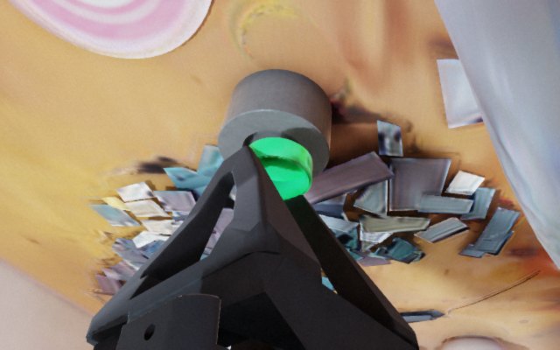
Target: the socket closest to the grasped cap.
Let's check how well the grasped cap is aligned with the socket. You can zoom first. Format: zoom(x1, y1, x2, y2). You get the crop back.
zoom(190, 20, 380, 210)
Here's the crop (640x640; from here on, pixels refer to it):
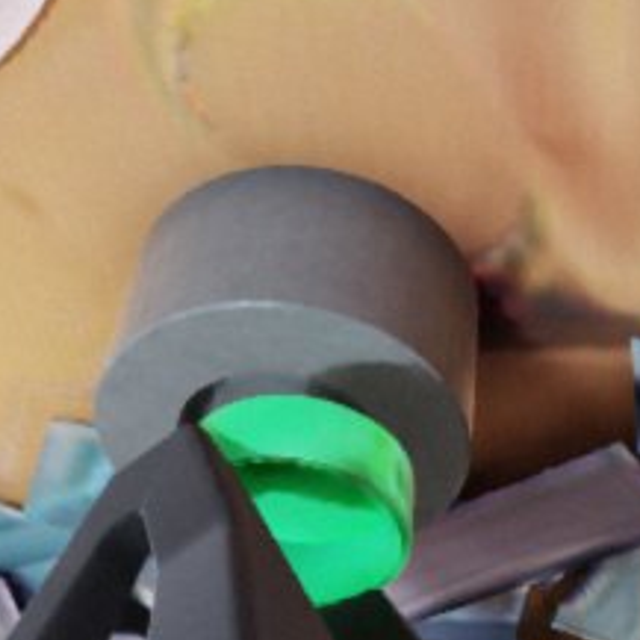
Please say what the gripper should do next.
Move the grasped cap 3.0 mm to the left and 19.4 mm further from the camera. Then slide it straight in.
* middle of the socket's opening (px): x=280, y=447
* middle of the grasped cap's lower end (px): x=298, y=469
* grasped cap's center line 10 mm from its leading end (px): x=288, y=531
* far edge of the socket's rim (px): x=269, y=510
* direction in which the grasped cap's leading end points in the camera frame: [0.12, -0.78, 0.61]
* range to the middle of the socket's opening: 18.8 cm
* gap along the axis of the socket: 20.0 mm
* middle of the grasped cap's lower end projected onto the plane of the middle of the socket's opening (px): x=316, y=359
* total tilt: 0°
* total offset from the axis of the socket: 19.6 mm
